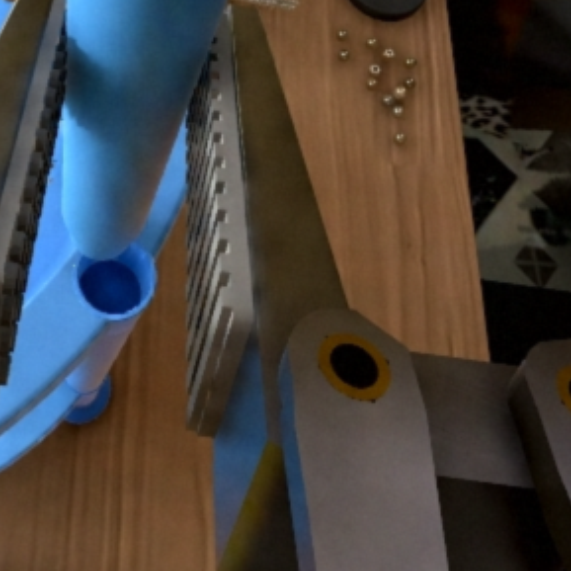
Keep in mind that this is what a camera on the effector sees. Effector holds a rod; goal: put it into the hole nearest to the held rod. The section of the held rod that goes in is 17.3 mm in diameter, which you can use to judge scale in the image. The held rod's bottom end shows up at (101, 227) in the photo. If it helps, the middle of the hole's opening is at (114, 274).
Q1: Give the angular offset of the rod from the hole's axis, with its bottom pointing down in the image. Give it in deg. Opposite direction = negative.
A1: 0
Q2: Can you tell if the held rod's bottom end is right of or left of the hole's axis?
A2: left
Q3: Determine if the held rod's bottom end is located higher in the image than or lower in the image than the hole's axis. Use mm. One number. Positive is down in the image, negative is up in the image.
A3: -10.7
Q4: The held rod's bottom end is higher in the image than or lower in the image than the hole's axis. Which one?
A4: higher
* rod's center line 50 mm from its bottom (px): (112, 165)
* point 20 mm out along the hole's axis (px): (120, 257)
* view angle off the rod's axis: 15°
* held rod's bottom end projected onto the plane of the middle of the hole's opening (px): (99, 233)
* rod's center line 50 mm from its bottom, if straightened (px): (113, 166)
